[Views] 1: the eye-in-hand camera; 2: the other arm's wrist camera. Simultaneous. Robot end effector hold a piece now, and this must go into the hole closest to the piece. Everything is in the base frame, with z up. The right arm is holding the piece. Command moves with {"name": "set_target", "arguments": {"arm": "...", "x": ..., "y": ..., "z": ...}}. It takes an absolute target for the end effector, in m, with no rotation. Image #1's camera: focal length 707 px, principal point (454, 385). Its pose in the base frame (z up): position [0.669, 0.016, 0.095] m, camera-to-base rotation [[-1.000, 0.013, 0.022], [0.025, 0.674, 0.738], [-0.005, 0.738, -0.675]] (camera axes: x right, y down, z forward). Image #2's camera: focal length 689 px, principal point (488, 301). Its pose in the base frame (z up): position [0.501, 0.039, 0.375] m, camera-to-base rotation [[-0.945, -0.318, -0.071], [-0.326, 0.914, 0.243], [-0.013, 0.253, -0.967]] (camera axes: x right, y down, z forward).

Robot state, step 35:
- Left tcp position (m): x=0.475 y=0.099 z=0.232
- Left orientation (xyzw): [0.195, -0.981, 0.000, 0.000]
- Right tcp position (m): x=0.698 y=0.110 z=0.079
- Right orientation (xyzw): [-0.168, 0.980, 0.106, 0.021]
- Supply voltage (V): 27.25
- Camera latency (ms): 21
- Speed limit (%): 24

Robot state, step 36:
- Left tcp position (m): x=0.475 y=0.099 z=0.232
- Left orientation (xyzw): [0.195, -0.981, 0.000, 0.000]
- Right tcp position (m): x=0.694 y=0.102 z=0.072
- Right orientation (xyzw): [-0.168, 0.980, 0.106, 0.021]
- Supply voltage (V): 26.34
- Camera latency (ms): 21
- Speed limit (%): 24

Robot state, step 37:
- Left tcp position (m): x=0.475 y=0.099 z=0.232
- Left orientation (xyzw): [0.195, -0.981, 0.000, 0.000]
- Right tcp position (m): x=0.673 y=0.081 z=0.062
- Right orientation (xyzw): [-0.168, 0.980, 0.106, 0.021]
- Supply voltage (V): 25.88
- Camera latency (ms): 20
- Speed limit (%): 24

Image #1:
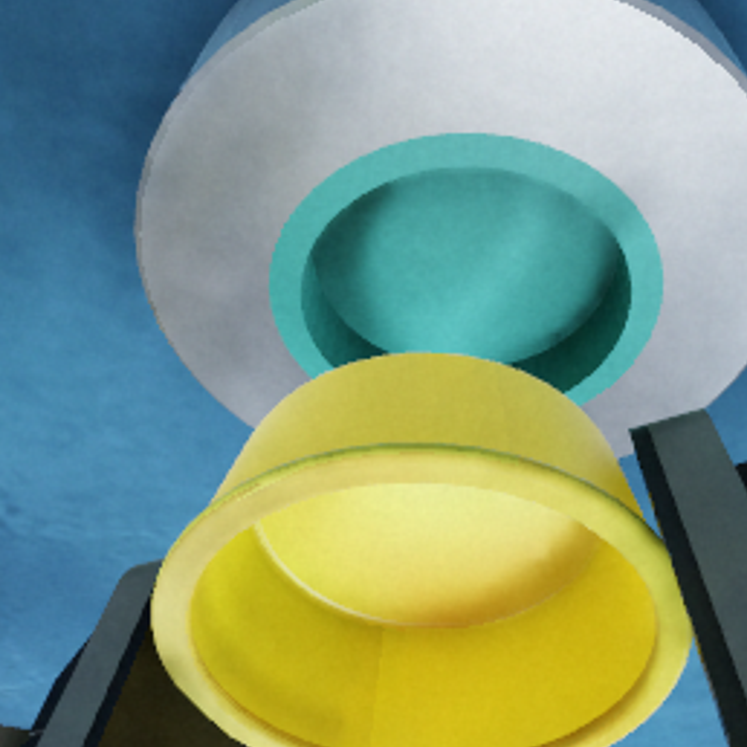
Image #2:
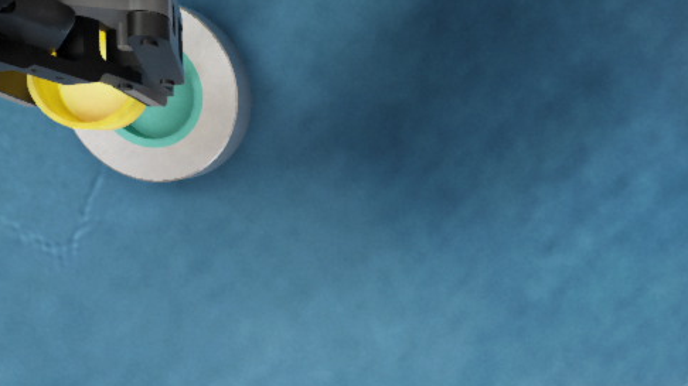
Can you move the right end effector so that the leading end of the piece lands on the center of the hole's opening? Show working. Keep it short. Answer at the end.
Now at x=0.673 y=0.081 z=0.062
Move by x=-0.004 y=0.000 z=-0.032
x: 0.673 - 0.004 = 0.669
y: 0.081 + 0.000 = 0.081
z: 0.062 - 0.032 = 0.030
Answer: {"name": "set_target", "arguments": {"arm": "right", "x": 0.669, "y": 0.081, "z": 0.030}}
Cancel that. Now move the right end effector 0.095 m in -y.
{"name": "set_target", "arguments": {"arm": "right", "x": 0.673, "y": -0.014, "z": 0.062}}
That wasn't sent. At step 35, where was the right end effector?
x=0.698 y=0.110 z=0.079
